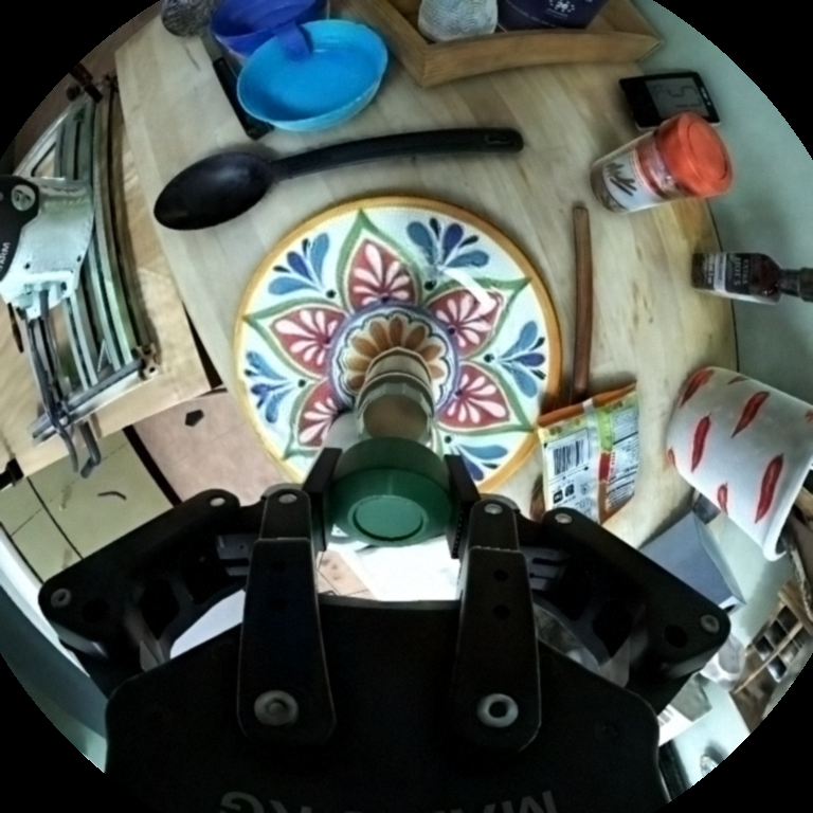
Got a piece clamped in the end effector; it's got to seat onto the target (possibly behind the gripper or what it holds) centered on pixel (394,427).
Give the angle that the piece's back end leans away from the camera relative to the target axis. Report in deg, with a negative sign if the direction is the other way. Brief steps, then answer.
Leading end at [391, 480]
10 mm back along its center line: [389, 501]
If it were straight, that would be at [389, 496]
The difference has a component of 5.5 px farther from the camera
At about 2.44 px/mm, that's 5.5 / 2.44 = 2.3 mm
Its back end leans asin(2.3 / 10) = 13° that way, so its leading end points closer to the camera
Answer: 13
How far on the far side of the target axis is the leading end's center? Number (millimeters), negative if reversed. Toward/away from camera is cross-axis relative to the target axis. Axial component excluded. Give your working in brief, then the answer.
Leading end at [391, 480], target at [394, 427]
Gap along the axis ≈ 35.5 mm
Pushed straight on, it lands at [394, 438]
Its miss has a component of 10.9 px farther from the camera
Scale that way ≈ 2.04 px/mm
Offset = 10.9 / 2.04 = 5.3 mm
Answer: 5.3
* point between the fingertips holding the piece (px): [390, 472]
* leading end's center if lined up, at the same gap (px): [391, 467]
